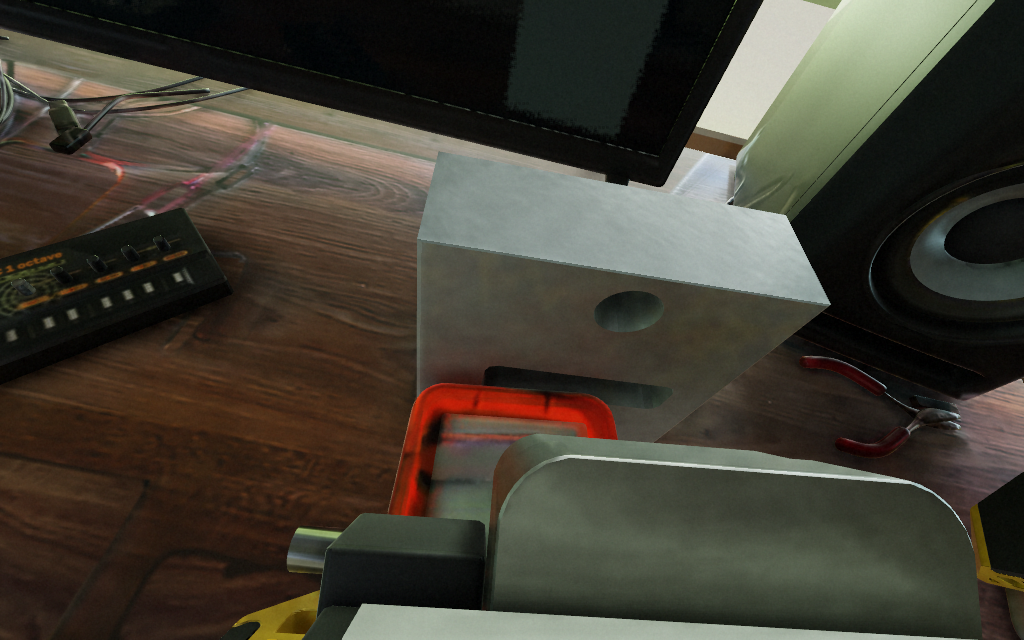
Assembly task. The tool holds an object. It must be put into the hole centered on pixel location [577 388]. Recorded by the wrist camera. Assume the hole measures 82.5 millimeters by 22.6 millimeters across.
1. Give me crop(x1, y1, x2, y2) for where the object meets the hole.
crop(250, 110, 780, 640)
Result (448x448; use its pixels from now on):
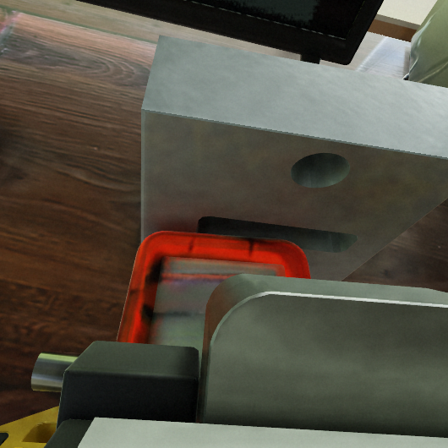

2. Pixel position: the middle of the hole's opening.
(276, 235)

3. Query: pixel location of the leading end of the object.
(222, 244)

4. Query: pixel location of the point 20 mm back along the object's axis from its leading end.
(222, 278)

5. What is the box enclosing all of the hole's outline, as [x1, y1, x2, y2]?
[194, 214, 362, 253]

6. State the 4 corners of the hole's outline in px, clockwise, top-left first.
(199, 214), (362, 235), (342, 253), (194, 235)

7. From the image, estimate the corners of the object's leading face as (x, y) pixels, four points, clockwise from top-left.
(155, 227), (292, 237), (284, 259), (157, 250)

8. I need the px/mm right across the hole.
2.0

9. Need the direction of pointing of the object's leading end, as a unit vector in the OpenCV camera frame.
[0.02, -0.68, 0.73]

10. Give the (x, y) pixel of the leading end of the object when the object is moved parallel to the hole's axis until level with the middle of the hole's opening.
(223, 235)

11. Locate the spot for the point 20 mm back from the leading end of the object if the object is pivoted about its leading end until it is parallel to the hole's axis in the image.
(221, 282)

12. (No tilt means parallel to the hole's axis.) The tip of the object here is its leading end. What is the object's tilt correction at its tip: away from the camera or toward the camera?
The tip needs 10.9° toward the camera.

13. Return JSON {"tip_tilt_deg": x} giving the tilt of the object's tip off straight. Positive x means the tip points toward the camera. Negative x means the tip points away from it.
{"tip_tilt_deg": -10.9}

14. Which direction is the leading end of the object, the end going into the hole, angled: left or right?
left

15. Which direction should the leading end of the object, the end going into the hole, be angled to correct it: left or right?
right

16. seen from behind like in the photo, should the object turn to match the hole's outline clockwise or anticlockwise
clockwise

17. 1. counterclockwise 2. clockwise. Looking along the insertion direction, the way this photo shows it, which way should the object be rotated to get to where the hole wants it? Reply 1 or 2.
2
